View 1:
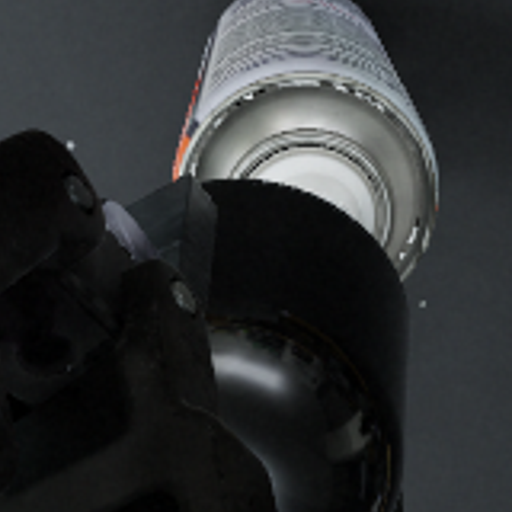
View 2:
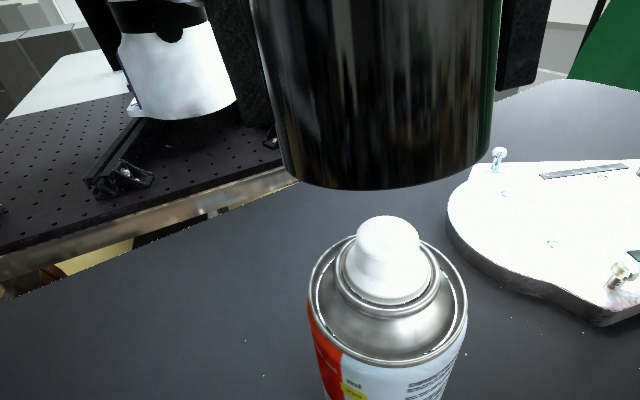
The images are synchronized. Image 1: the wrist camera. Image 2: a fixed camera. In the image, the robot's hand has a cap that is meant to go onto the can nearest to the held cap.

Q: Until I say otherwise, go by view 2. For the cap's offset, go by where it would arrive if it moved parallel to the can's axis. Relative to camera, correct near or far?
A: Near

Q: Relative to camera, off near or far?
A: Far

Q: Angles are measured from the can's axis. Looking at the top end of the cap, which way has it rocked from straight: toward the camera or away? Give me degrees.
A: Away from the camera, 8°

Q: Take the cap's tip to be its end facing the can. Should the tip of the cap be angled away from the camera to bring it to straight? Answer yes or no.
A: yes

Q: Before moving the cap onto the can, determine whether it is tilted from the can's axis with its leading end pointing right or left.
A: Right
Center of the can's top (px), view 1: (310, 240)
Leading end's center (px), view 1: (245, 328)
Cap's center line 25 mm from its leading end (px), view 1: (226, 415)
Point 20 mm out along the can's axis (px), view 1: (314, 280)
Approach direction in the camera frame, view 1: [0.05, -0.39, 0.92]
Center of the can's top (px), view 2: (387, 234)
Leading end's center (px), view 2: (379, 143)
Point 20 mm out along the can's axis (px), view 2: (390, 175)
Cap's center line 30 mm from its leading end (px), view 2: (370, 17)
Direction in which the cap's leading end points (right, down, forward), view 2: [0.16, 0.86, 0.49]
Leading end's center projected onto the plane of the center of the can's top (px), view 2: (377, 204)
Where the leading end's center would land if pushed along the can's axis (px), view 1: (248, 282)

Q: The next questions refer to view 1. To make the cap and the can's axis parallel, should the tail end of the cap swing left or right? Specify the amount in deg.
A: Right, 6°

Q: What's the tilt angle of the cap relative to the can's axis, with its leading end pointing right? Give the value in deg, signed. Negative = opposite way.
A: 6

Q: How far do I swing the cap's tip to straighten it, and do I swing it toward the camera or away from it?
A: 8°, away from the camera

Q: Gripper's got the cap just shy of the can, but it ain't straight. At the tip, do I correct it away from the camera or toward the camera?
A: Away
